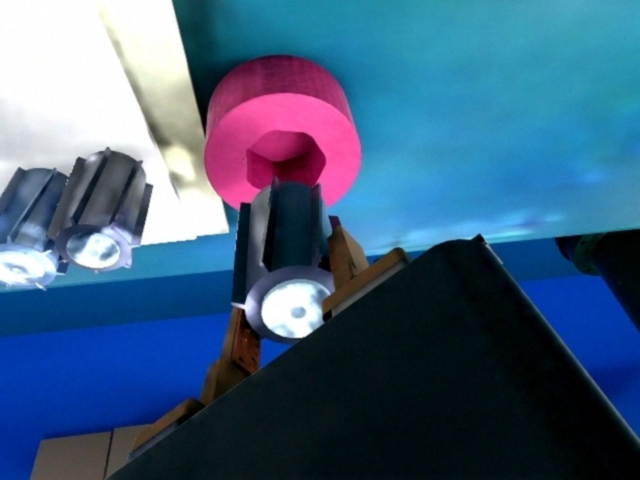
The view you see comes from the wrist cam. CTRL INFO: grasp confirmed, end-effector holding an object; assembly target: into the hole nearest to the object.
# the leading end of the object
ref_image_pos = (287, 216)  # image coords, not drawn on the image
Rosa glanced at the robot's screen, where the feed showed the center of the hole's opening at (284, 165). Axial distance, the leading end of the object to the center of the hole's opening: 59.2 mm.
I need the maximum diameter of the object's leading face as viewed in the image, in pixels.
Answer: 80 px
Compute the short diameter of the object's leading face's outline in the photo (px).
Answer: 68 px
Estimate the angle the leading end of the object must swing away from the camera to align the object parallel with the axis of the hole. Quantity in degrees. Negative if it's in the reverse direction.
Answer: -13
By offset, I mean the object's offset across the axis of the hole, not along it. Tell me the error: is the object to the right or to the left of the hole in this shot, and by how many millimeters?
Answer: To the left, 1.3 millimeters
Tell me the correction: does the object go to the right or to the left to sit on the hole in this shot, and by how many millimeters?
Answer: To the right, 1.3 millimeters
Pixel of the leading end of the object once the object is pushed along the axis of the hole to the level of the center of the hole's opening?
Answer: (280, 146)
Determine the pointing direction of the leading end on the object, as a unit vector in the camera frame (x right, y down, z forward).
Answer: [-0.11, -0.55, 0.83]
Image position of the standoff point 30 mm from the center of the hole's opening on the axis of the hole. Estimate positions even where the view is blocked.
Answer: (288, 197)
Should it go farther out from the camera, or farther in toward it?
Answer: Farther out from the camera, 13.3 mm.
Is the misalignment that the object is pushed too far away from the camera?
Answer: No
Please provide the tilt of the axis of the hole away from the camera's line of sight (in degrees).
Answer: 38°
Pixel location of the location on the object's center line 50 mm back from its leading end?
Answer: (294, 279)
